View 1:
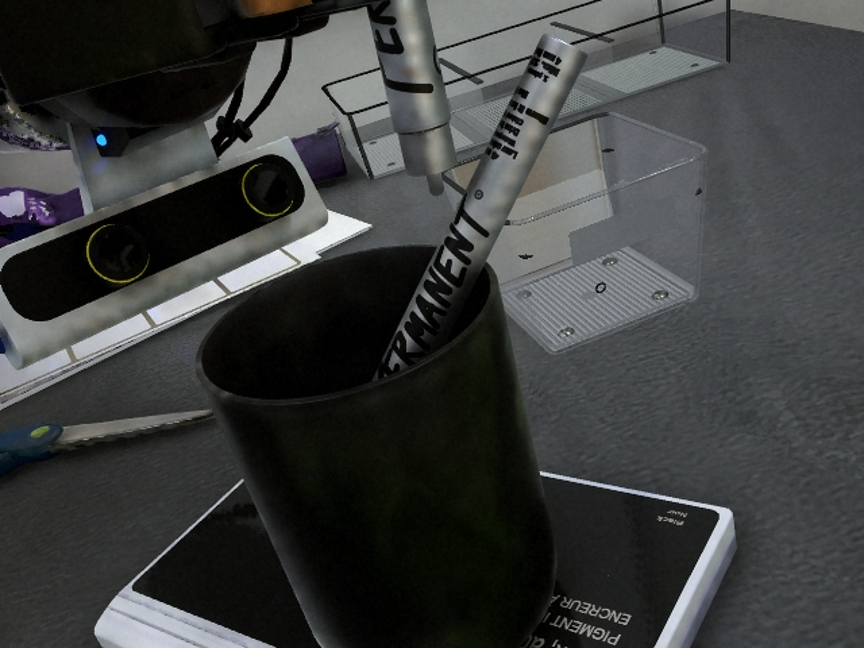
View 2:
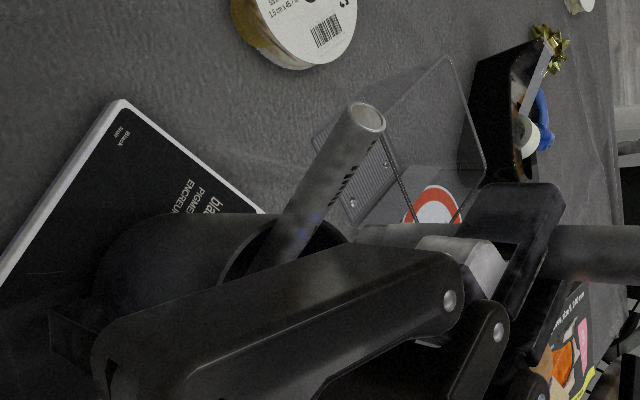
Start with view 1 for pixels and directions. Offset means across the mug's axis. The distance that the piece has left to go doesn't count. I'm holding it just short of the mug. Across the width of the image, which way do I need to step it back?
To the left.
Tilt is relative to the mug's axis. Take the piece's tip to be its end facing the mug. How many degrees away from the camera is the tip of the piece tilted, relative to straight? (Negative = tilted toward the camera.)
-3°
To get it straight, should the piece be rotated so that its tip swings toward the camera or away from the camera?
Away from the camera
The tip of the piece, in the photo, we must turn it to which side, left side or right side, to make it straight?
right
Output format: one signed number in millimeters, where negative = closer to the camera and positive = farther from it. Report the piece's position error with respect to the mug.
-6.5
